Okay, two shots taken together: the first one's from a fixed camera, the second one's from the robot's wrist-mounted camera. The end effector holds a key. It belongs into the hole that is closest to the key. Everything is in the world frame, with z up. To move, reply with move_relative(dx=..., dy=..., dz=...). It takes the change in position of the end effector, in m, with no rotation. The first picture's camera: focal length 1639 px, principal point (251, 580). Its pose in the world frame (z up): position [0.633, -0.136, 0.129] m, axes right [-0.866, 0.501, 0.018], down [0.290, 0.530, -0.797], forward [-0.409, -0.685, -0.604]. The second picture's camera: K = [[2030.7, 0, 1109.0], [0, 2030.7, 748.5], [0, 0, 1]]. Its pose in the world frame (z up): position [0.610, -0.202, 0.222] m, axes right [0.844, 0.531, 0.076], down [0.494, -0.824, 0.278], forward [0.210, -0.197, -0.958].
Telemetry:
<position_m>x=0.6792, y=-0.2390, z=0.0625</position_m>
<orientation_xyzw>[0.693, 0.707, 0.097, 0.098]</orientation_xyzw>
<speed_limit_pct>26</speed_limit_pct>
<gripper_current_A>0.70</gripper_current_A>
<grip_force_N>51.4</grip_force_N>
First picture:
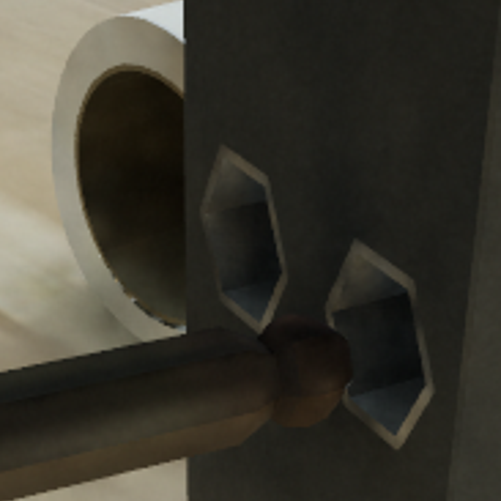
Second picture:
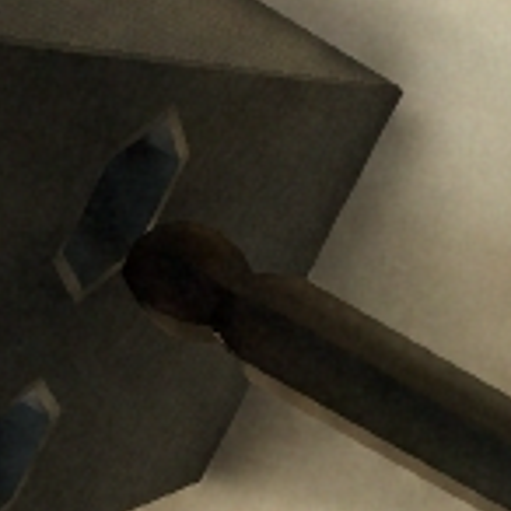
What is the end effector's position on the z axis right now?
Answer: 0.0625
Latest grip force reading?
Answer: 51.4 N
